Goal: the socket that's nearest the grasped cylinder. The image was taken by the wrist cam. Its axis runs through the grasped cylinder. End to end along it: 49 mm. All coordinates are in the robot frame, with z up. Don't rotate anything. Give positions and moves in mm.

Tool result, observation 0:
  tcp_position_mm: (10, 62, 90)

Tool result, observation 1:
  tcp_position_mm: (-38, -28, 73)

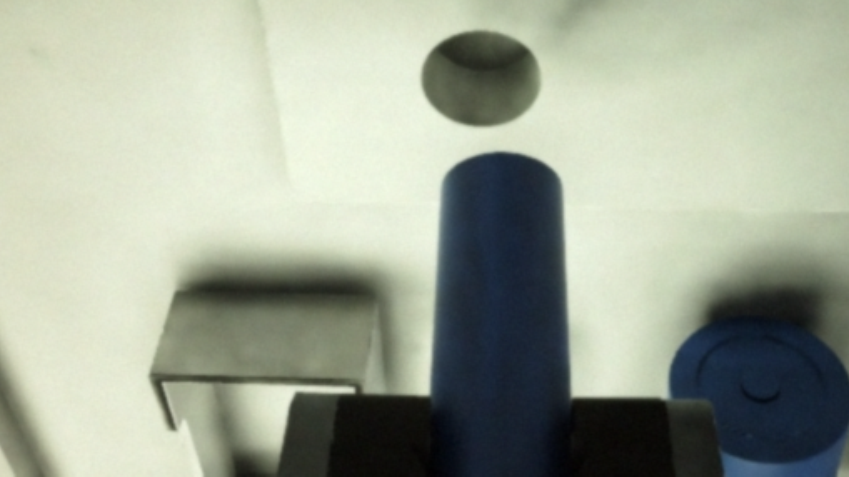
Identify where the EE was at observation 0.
(10, 62, 90)
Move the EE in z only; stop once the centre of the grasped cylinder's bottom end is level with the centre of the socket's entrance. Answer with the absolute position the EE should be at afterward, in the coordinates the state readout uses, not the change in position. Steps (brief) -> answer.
Now at (-38, -28, 73)
Move by (0, 0, -20)
x: -38 + 0 = -38
y: -28 + 0 = -28
z: 73 - 20 = 53
Answer: (-38, -28, 53)
